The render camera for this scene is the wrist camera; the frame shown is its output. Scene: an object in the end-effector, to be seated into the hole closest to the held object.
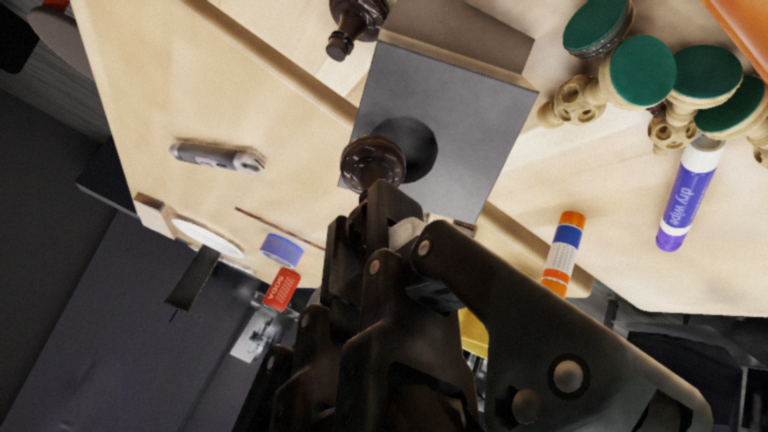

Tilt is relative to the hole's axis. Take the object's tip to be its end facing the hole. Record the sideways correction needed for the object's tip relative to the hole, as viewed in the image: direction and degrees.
Right, 4°
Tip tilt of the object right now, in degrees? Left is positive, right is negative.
+4°
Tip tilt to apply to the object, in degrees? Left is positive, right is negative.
-4°
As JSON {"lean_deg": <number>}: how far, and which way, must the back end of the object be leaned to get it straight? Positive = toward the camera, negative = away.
{"lean_deg": 10}
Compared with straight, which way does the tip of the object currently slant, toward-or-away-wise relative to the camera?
Toward the camera
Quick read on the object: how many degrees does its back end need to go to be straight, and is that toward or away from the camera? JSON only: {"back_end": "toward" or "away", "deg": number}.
{"back_end": "toward", "deg": 10}
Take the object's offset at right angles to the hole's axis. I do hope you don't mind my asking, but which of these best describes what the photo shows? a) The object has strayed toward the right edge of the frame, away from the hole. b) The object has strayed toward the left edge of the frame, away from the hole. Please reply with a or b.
b
